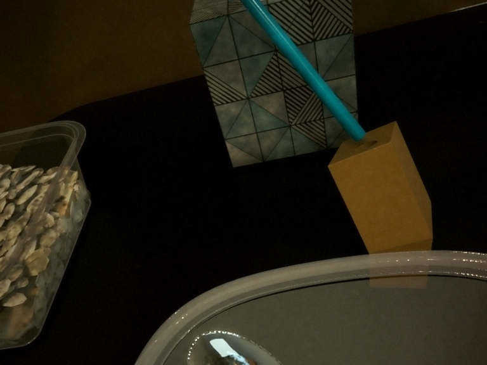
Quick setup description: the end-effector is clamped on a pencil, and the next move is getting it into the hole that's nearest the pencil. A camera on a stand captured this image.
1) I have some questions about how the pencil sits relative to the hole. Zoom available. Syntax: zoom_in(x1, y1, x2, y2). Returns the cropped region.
zoom_in(300, 70, 400, 170)
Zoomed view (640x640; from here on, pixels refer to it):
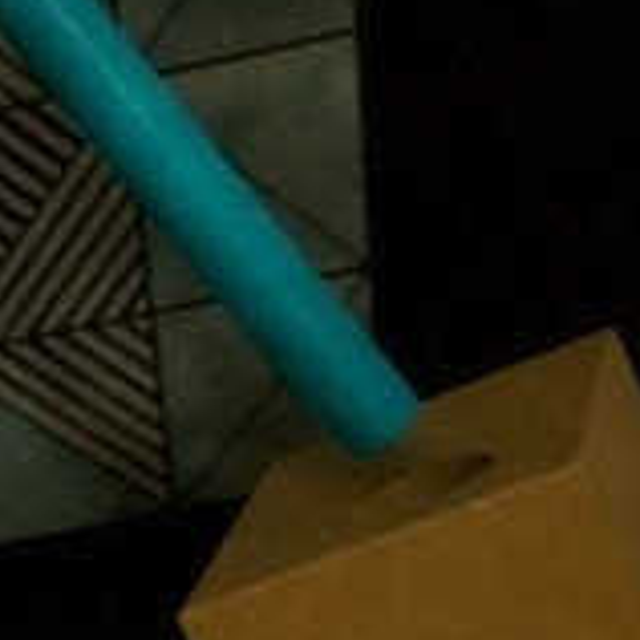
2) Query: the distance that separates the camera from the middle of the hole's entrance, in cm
21.8 cm
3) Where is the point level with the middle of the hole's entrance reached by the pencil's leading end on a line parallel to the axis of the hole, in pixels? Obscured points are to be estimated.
(409, 482)
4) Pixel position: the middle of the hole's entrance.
(420, 487)
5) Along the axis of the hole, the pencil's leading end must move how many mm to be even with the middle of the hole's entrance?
4.2 mm
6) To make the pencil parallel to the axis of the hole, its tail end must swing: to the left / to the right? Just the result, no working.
right
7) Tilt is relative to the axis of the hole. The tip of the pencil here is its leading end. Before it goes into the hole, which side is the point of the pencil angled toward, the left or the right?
It's angled toward the right.
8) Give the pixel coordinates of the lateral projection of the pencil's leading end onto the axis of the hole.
(399, 441)
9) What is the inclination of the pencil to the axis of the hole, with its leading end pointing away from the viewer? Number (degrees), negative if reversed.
+6.3
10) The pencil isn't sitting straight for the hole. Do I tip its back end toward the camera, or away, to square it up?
Away
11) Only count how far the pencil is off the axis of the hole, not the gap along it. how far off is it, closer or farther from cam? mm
farther, 3.4 mm
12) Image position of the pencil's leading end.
(389, 437)
